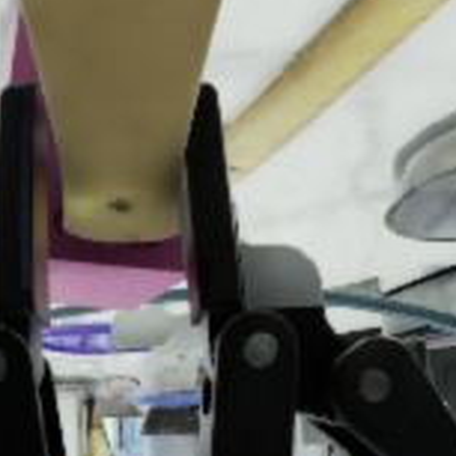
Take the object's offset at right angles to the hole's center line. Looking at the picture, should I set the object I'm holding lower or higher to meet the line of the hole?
higher
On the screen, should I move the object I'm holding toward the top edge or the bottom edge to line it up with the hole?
top
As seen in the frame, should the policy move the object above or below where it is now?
Above
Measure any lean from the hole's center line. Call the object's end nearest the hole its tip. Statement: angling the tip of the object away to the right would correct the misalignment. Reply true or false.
false
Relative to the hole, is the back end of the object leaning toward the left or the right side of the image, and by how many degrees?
Toward the left side, 18 degrees
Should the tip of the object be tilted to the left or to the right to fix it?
The tip should be tilted to the left.
